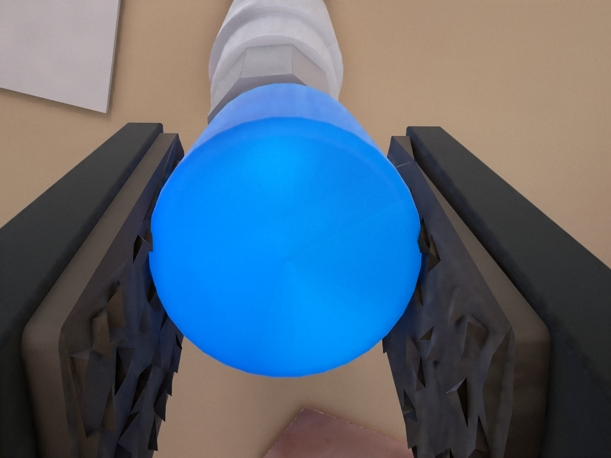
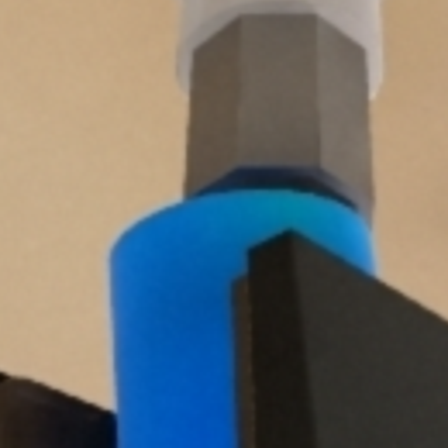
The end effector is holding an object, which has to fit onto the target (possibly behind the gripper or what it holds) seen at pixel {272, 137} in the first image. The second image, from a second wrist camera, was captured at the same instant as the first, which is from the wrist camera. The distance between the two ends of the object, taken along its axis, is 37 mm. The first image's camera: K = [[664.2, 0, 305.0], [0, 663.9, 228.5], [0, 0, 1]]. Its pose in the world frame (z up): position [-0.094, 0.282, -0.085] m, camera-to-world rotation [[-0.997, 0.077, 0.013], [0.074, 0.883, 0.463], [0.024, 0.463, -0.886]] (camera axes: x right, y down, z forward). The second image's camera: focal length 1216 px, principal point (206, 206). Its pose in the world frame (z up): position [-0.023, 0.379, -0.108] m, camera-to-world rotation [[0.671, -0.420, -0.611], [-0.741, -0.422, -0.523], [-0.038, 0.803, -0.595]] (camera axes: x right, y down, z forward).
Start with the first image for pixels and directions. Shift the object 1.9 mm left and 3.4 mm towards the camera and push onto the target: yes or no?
No. Swing the object's tail end 11 deg away from the camera, pivoting on its leading end. Then make that move, and guide it straight on.
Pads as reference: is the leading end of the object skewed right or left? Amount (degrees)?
0 deg
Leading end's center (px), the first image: (284, 170)
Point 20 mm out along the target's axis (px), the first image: (268, 195)
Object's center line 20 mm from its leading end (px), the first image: (285, 207)
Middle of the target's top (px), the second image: (278, 225)
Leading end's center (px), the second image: (239, 252)
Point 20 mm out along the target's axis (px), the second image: (277, 417)
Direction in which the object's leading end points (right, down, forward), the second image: [-0.08, -0.88, 0.47]
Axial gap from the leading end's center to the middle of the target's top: 4.2 mm
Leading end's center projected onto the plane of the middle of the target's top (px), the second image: (240, 215)
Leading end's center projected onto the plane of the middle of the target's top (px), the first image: (284, 159)
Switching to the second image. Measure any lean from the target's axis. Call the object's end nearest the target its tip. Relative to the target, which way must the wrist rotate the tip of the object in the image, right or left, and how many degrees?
Right, 7 degrees
